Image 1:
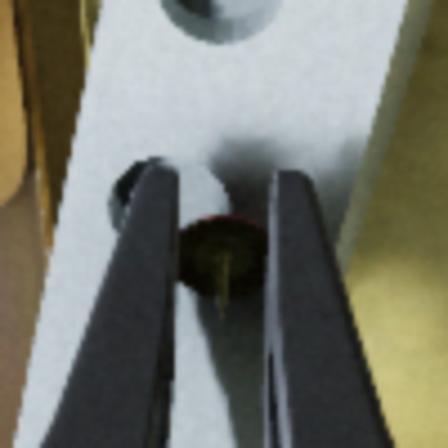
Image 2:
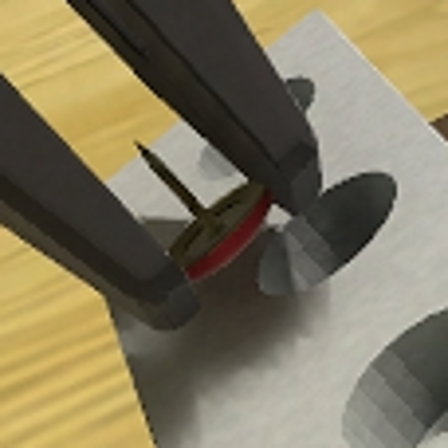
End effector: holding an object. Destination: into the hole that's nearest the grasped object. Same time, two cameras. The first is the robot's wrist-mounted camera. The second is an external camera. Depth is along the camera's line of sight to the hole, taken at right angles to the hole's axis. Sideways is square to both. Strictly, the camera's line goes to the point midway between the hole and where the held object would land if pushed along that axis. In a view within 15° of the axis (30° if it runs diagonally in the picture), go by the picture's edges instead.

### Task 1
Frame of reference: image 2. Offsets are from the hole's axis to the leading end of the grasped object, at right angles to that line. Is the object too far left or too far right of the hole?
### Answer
left
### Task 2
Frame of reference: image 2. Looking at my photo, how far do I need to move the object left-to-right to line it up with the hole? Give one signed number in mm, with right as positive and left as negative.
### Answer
+6 mm
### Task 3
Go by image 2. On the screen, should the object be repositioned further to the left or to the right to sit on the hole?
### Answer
It should be repositioned further to the right.
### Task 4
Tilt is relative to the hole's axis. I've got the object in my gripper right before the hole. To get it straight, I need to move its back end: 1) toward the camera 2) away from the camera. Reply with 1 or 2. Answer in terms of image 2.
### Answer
1
